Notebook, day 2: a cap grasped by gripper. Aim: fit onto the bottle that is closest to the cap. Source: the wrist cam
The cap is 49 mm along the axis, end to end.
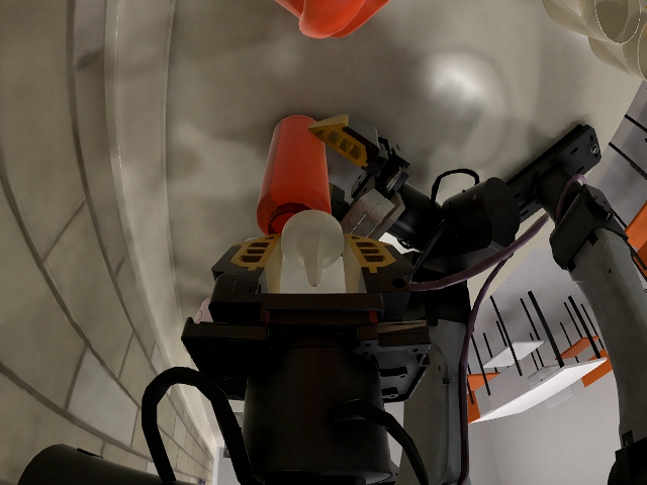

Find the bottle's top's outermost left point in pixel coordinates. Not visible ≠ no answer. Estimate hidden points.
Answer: (267, 230)

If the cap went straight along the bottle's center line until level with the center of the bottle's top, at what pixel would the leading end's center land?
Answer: (312, 230)

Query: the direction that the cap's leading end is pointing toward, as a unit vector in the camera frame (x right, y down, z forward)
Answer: [-0.06, -0.55, 0.84]

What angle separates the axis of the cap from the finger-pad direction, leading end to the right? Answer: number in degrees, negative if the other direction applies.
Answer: -2

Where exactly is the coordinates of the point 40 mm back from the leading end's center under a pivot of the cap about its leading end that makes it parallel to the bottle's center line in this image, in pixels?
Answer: (312, 283)

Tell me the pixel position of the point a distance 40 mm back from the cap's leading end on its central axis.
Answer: (314, 274)

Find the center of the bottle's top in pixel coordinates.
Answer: (293, 230)

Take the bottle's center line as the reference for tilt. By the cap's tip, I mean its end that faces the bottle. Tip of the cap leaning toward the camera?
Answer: No

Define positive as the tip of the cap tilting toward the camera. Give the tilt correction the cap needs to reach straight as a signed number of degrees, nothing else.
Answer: 11

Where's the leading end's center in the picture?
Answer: (312, 236)

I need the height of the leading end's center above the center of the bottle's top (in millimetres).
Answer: 5.3 mm

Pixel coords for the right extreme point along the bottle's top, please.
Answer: (318, 231)
